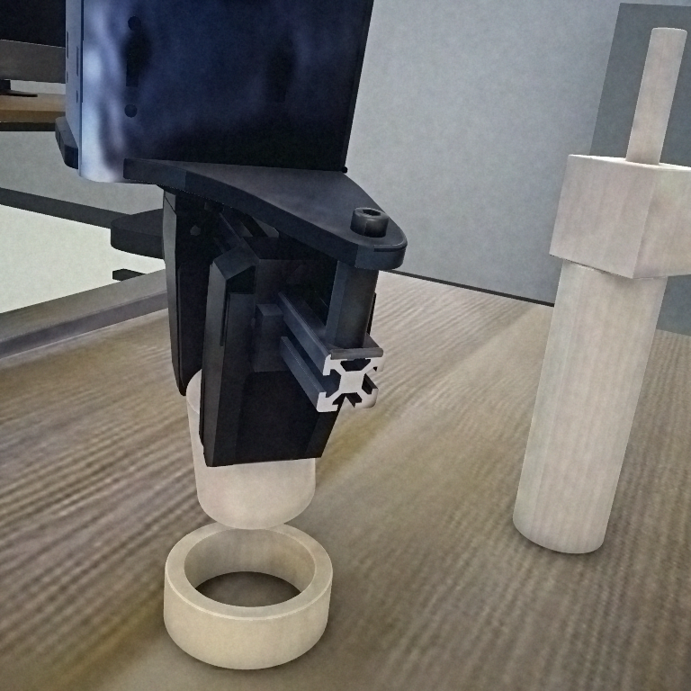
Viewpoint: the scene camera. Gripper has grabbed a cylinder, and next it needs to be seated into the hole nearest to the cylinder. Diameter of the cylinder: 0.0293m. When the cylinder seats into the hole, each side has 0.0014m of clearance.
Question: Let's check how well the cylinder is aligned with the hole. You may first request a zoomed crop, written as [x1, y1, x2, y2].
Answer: [100, 360, 370, 630]
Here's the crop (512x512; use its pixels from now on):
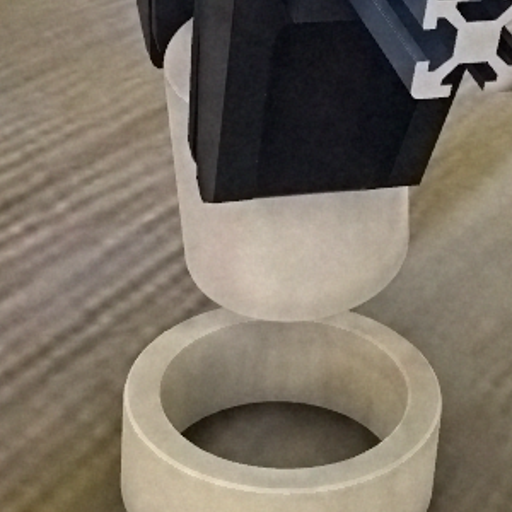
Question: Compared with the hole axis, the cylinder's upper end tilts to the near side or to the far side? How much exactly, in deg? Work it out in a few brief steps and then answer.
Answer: If it were straight, the cylinder would be seen about 60° from end-on
It's seen about 48° from end-on
Its upper end leans 60 - 48 = 12° to the near side, so its bottom points to the far side
Answer: 12° to the near side
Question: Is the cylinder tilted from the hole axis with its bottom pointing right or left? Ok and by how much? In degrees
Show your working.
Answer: Bottom at (297, 242)
10 mm back along its center line: (294, 183)
If it were straight, that would be at (302, 174)
The difference has a component of 8.0 px left
At about 7.8 px/mm, that's 8.0 / 7.8 = 1.0 mm
Its upper end leans asin(1.0 / 10) = 6° that way, so its bottom points right
Answer: 6° right
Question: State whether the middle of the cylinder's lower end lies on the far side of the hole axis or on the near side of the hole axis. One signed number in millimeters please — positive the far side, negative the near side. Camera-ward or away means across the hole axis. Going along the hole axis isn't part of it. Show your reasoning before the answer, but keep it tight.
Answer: Bottom at (297, 242), hole at (285, 384)
Gap along the axis ≈ 18.6 mm
Pushed straight in, it lands at (288, 362)
Its miss has a component of 22.1 px to the far side
Scale that way ≈ 4.44 px/mm
Offset = 22.1 / 4.44 = 5.0 mm
Answer: 5.0
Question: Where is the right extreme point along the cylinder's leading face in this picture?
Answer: (408, 239)
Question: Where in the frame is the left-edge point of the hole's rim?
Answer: (159, 379)
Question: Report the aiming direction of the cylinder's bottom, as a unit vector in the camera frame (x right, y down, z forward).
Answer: [-0.01, 0.85, 0.52]
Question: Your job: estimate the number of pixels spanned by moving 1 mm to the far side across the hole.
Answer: 4.6
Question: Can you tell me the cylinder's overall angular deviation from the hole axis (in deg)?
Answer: 14
